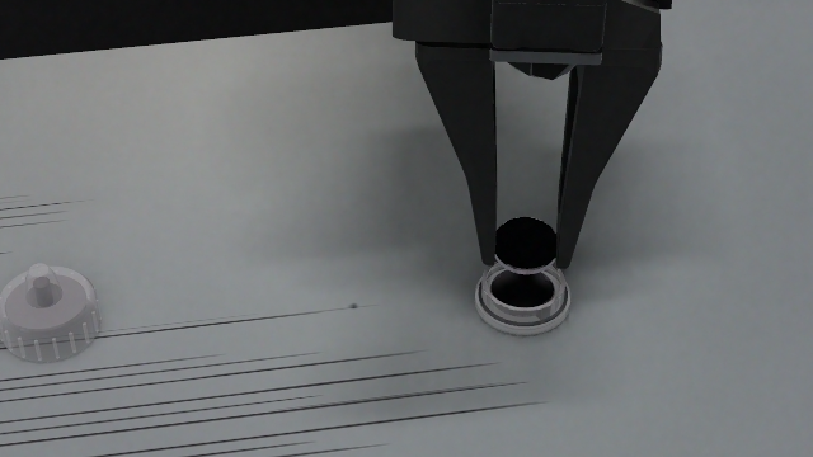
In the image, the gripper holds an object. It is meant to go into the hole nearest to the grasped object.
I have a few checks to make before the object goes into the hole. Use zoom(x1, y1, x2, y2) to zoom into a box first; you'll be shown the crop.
zoom(450, 170, 610, 330)
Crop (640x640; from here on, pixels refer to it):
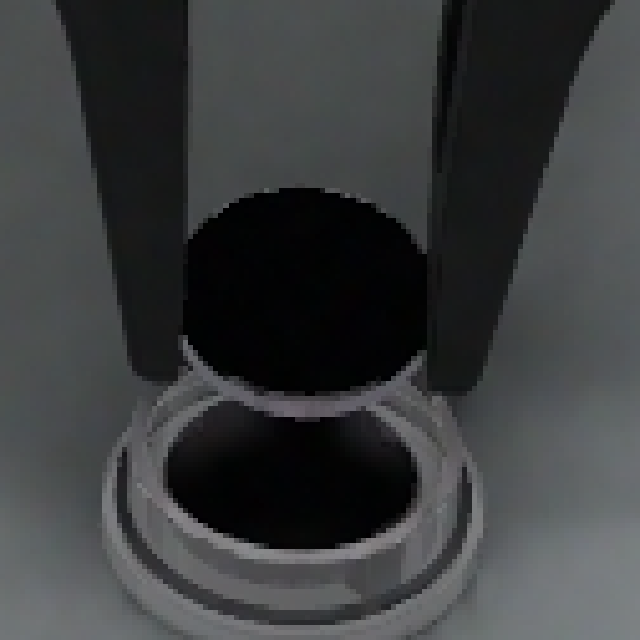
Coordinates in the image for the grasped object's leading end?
(302, 315)
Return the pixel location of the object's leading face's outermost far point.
(309, 209)
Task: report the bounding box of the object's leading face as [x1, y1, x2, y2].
[170, 208, 435, 424]
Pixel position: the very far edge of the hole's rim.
(301, 344)
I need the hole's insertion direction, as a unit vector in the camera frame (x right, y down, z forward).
[0.01, 0.74, 0.67]
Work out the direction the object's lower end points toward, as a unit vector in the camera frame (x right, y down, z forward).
[0.02, 0.59, 0.81]
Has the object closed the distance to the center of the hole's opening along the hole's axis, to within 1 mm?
no
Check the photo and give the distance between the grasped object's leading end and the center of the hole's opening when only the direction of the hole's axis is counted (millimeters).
11.2
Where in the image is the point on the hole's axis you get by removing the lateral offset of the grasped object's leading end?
(301, 337)
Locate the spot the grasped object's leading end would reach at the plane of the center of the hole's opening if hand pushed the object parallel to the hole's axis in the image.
(297, 422)
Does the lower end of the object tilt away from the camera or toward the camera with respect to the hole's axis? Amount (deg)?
12° away
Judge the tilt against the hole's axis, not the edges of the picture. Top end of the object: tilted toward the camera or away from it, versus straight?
Toward
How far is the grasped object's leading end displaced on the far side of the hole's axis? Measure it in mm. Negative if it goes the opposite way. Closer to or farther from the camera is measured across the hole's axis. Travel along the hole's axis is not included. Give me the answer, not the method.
2.4
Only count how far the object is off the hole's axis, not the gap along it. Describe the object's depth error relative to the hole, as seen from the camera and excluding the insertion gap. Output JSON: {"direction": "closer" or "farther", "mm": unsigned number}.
{"direction": "farther", "mm": 2.4}
